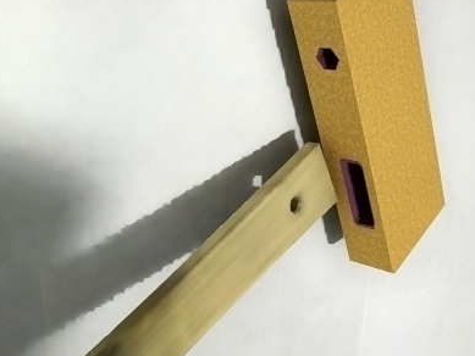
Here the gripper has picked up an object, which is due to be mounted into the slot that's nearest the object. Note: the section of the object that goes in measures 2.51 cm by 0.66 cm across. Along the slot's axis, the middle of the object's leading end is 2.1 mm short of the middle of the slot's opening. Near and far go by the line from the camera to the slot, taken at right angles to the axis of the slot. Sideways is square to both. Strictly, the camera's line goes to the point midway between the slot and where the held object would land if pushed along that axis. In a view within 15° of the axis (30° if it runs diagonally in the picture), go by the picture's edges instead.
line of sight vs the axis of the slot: 50°
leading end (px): (323, 171)
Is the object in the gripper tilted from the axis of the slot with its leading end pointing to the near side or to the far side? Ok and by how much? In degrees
near side, 1°
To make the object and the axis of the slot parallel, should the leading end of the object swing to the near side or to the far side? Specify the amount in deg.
far side, 1°
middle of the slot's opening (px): (358, 194)
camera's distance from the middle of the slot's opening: 23.9 cm
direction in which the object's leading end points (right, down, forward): [0.62, -0.48, 0.62]
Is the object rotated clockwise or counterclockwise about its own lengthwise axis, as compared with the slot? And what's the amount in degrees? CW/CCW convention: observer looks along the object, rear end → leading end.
counterclockwise, 3°
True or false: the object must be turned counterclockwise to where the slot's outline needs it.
False
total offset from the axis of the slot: 14.3 mm
